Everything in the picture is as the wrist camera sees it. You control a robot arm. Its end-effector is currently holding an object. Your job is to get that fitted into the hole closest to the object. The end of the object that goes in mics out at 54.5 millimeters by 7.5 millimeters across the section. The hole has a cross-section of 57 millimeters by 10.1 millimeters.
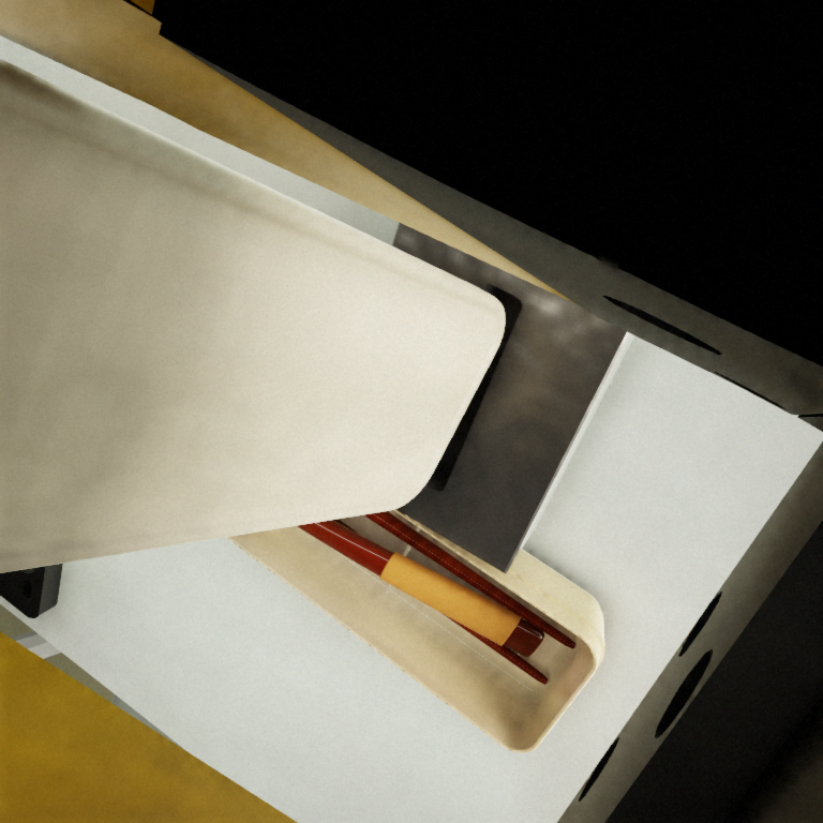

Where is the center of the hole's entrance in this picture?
[463, 395]
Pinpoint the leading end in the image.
[455, 406]
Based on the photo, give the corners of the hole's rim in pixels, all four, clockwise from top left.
[487, 282], [525, 300], [441, 494], [410, 476]
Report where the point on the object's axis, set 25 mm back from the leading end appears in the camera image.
[399, 400]
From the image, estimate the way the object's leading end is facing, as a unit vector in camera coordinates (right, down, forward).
[0.52, 0.04, 0.85]
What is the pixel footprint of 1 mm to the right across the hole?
3.7
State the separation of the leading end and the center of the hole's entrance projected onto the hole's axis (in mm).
9.9
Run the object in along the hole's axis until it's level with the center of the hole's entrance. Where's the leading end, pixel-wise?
[469, 396]
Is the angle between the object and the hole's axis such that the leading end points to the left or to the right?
right
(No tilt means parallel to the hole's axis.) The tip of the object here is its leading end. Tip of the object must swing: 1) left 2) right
1
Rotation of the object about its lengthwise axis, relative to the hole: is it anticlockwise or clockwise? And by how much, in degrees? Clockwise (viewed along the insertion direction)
0.7° clockwise
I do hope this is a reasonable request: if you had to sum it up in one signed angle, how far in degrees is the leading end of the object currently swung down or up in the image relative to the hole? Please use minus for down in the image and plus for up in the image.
-16.6°
